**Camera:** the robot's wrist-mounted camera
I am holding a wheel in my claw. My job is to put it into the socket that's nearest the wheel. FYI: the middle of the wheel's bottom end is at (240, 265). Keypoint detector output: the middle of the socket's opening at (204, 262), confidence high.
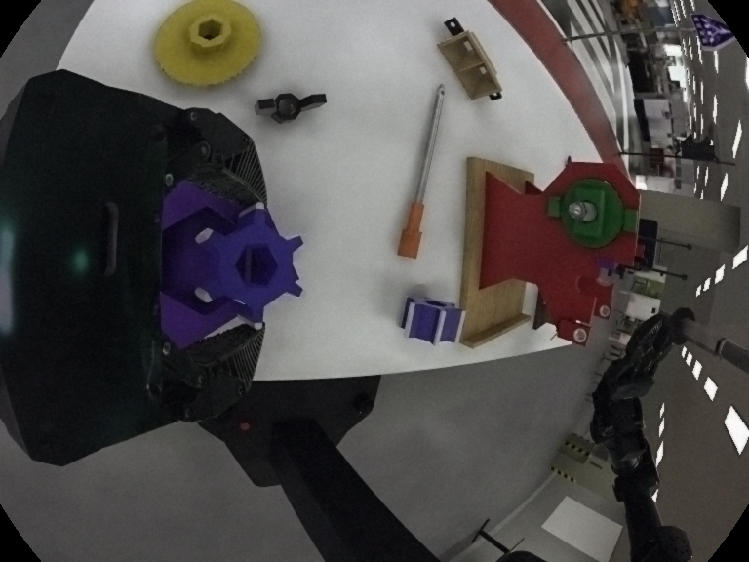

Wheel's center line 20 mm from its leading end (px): (249, 265)
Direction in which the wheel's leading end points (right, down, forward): [-0.66, -0.05, 0.75]
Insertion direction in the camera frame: [-0.56, -0.22, 0.80]
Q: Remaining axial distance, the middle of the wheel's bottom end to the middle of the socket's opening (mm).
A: Hard to tell from nearly end-on: roughly 0 to 22 mm. A look from the side would settle it.
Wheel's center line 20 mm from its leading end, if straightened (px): (245, 271)
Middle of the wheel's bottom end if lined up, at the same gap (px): (205, 264)
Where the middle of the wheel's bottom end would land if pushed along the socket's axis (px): (238, 263)
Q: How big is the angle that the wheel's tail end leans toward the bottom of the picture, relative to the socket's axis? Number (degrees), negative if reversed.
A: -8.9
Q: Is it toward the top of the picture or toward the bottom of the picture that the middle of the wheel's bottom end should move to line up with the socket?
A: Up
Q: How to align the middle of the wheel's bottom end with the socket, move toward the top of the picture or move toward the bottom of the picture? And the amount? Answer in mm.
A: 3.8 mm up
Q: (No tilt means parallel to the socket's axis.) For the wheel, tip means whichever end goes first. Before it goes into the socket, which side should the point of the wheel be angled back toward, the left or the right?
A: It should be angled back toward the right.
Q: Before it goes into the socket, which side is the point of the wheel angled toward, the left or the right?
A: It's angled toward the left.
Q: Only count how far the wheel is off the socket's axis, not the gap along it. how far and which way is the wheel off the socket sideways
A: 23.8 mm right
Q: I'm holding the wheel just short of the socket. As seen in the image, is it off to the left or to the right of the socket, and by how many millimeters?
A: To the right, 23.8 mm
